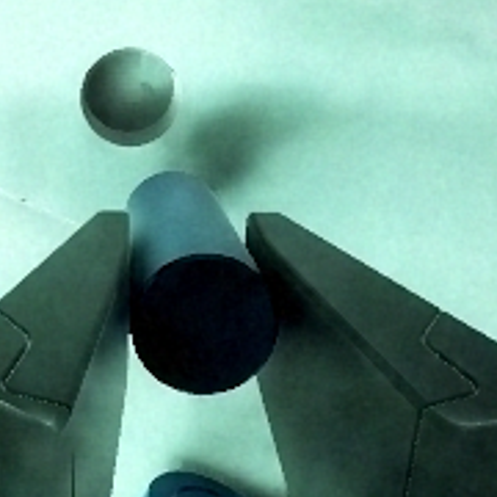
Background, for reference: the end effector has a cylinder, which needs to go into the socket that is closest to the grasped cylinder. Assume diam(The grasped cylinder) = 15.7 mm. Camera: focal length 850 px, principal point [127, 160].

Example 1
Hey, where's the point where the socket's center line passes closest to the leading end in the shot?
[132, 107]
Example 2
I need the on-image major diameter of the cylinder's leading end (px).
97
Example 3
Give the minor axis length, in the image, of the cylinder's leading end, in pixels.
94
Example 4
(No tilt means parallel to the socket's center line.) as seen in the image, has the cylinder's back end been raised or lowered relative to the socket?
it's been raised.
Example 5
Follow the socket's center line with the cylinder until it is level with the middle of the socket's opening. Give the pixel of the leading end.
[167, 201]
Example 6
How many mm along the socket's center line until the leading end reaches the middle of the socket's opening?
Can't tell exactly when looking along the axis: probably 4 to 19 mm. A side view would settle it.
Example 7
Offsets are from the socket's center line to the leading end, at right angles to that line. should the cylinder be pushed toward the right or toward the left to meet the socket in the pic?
toward the left
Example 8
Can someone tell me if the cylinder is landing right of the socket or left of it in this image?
It's landing right of it.
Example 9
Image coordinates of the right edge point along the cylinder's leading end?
[220, 217]
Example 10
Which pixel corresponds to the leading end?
[172, 218]
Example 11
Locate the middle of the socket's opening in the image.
[130, 97]
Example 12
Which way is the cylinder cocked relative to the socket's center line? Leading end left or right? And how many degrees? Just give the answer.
0°
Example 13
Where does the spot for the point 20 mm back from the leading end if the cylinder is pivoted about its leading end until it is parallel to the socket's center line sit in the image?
[183, 258]
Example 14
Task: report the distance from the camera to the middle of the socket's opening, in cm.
14.4 cm
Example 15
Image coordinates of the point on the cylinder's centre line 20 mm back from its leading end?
[182, 251]
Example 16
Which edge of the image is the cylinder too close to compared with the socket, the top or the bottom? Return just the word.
bottom
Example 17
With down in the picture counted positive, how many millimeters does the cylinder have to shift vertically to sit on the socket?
-18.2 mm
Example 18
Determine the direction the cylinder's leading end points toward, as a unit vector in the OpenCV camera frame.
[-0.02, -0.17, 0.99]
